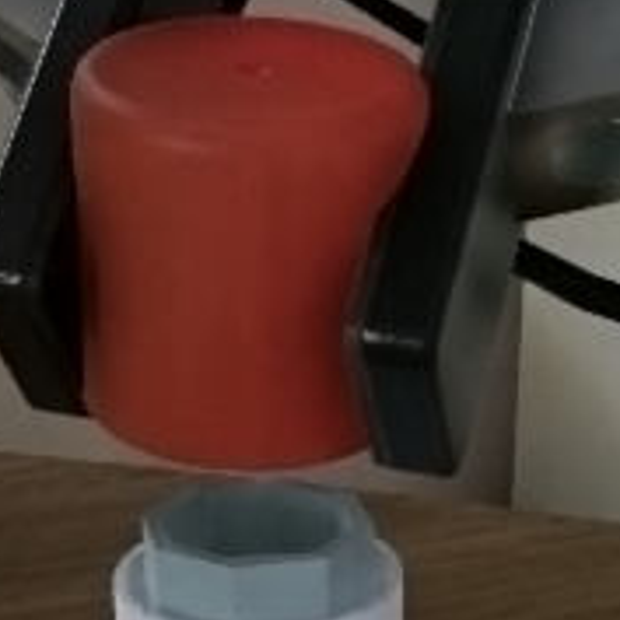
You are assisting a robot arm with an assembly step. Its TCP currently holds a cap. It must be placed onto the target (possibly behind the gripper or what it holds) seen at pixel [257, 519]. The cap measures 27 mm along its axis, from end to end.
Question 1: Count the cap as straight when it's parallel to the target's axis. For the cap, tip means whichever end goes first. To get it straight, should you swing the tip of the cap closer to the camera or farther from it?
closer
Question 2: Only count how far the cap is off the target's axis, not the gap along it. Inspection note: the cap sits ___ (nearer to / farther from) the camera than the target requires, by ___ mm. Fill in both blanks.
Farther from, 2 mm
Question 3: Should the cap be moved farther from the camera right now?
No
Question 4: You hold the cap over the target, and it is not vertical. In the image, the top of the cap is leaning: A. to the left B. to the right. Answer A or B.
B
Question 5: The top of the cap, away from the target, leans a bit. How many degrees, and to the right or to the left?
2° to the right
